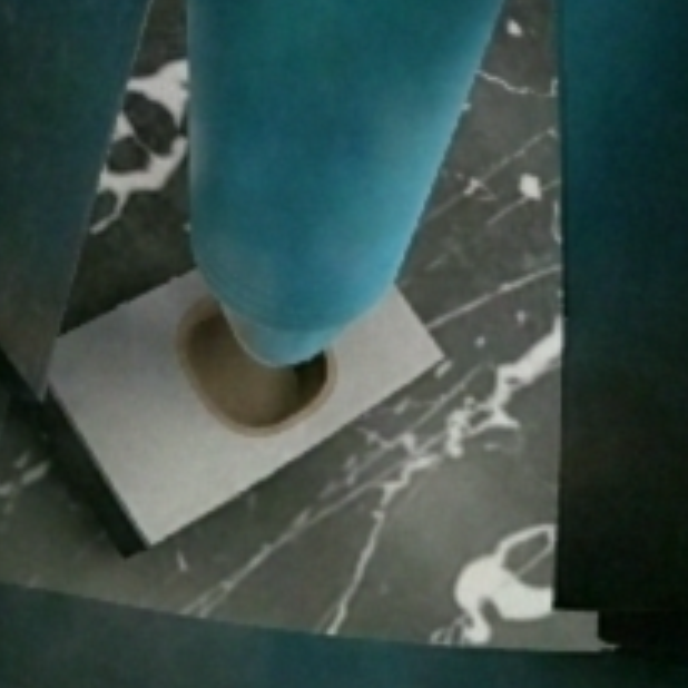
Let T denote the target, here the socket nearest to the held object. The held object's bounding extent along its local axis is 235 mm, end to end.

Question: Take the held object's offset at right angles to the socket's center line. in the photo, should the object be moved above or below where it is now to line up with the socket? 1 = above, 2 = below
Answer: 2

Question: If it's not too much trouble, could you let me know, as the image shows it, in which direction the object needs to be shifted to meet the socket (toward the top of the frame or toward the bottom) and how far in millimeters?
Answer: Toward the bottom of the frame, 2.8 mm

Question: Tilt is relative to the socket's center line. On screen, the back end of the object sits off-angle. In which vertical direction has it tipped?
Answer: Up

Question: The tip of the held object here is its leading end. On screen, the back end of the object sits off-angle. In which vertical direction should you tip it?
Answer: Down

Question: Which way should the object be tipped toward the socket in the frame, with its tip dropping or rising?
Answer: rising

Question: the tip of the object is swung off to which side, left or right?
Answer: right

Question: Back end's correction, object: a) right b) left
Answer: a
